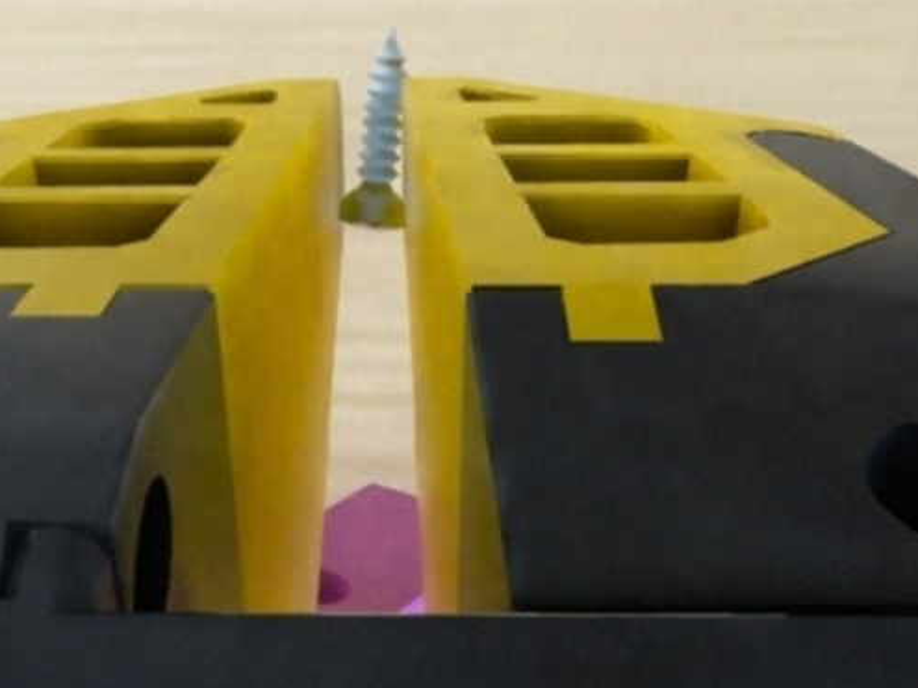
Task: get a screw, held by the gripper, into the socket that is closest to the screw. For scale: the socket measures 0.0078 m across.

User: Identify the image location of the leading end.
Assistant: [371, 225]

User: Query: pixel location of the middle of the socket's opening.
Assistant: [308, 585]

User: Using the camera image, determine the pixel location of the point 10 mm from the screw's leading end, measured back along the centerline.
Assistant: [384, 105]

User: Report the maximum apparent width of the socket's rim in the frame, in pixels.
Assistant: 88 px

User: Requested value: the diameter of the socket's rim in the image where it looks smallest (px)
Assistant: 37 px

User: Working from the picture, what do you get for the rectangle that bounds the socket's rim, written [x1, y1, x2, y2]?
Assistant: [264, 566, 351, 604]

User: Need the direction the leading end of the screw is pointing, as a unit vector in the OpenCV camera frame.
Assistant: [-0.11, 0.98, 0.17]

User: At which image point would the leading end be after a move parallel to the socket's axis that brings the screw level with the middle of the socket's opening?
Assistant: [323, 611]

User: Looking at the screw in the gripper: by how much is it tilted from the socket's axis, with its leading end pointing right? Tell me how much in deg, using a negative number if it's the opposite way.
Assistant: 1

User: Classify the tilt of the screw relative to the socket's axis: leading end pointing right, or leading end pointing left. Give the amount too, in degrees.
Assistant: right, 1°

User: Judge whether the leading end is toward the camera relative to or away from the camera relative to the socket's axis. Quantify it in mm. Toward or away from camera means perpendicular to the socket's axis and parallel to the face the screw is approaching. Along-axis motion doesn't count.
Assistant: toward, 5 mm

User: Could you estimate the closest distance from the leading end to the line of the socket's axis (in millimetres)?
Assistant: 5 mm
